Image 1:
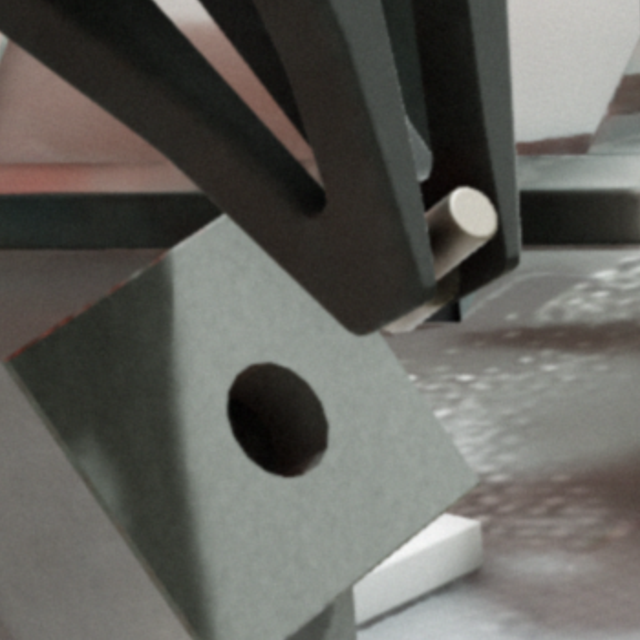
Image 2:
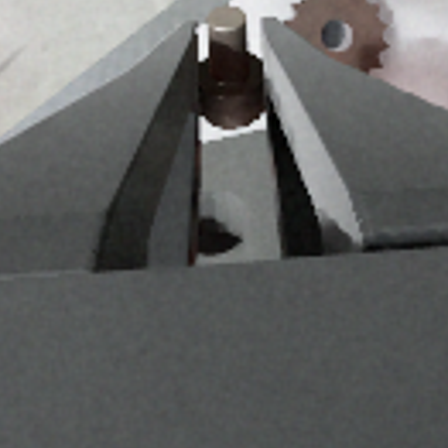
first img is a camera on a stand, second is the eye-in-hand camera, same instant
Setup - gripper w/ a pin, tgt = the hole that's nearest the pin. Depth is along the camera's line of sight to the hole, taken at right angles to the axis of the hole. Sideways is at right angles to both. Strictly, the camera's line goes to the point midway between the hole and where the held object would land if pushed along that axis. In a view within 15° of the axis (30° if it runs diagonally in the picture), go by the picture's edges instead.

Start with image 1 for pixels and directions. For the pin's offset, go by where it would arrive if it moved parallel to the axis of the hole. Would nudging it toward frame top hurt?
Yes
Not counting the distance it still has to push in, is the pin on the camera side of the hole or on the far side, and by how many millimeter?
On the camera side, 5 mm.
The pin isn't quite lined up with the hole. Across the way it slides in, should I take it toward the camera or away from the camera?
away
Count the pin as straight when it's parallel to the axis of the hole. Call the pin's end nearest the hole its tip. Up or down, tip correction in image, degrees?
Up 5°
